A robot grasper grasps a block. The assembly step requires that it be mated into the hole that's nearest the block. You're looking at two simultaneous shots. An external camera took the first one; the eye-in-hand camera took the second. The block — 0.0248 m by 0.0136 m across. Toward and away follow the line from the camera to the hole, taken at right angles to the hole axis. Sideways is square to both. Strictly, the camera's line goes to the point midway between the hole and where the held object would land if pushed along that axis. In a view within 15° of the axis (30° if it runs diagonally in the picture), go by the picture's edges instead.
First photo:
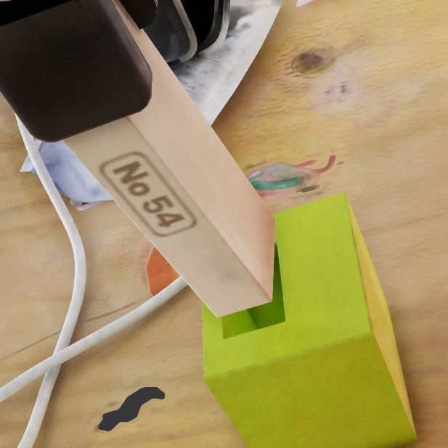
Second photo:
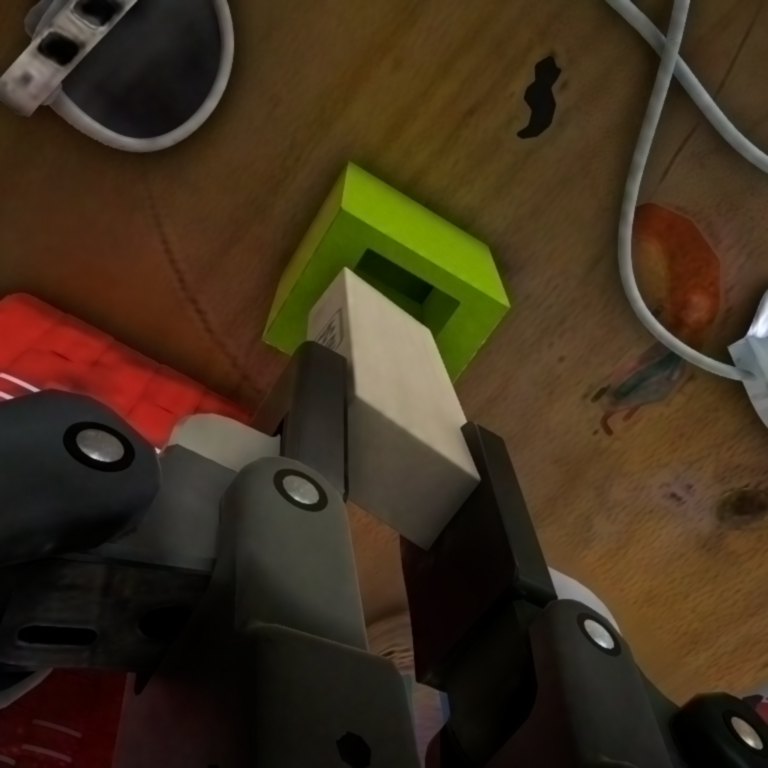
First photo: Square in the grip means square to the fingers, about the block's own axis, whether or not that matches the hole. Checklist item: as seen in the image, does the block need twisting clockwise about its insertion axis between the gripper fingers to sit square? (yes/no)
No

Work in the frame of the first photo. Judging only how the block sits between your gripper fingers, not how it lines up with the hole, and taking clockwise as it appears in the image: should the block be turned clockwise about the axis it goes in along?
No

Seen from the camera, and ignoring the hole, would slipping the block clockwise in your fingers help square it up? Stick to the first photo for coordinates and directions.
No

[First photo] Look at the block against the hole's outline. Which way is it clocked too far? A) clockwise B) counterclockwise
A

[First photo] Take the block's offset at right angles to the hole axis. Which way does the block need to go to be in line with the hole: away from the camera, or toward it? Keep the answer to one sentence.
It needs to go away from the camera.

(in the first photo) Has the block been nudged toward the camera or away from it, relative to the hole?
Toward it

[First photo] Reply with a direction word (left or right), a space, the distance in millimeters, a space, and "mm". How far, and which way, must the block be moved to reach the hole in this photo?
left 1.6 mm

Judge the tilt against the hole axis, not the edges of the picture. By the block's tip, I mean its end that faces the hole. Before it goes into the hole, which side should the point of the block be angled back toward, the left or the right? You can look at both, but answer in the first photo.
It should be angled back toward the left.

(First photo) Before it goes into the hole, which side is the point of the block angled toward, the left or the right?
It's angled toward the right.
